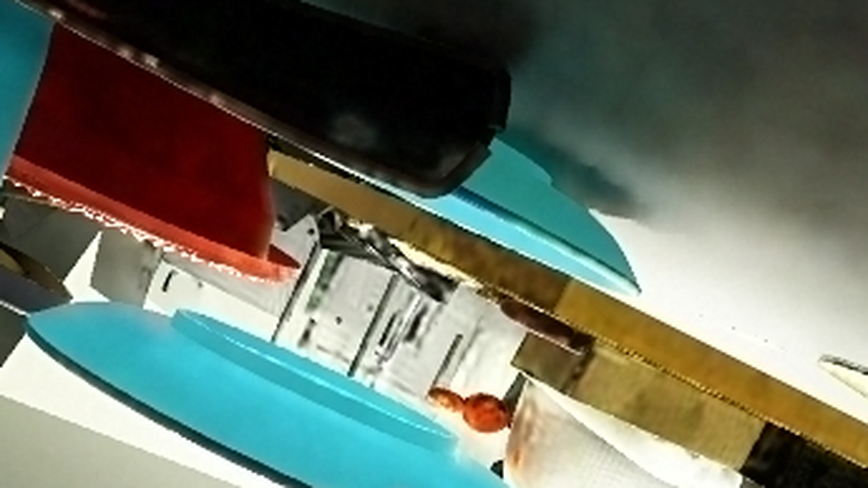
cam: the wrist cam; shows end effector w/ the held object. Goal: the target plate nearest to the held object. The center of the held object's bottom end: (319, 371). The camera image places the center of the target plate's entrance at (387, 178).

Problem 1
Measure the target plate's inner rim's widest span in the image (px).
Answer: 520 px
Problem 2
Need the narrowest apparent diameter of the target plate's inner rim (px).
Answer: 24 px
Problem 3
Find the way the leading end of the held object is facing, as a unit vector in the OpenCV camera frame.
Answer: [0.42, -0.91, 0.03]
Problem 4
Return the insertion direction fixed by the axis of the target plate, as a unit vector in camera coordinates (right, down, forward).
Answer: [0.44, -0.90, -0.06]
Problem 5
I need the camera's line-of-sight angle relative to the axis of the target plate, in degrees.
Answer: 87 degrees
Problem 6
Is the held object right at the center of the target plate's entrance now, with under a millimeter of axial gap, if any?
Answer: No
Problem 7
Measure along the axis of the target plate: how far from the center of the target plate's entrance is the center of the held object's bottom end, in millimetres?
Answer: 36.1 mm
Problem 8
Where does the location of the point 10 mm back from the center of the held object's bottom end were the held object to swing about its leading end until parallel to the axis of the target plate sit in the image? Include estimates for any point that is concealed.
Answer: (294, 422)
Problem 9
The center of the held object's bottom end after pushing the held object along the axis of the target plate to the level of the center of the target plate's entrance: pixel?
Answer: (410, 186)
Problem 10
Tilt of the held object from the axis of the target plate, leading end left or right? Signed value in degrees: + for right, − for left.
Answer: -1
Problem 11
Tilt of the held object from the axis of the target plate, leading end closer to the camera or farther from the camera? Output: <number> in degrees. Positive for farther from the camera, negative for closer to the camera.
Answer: +5
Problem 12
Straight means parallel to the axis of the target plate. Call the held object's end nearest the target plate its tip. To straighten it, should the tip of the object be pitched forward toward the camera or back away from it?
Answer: The tip should be pitched forward toward the camera.
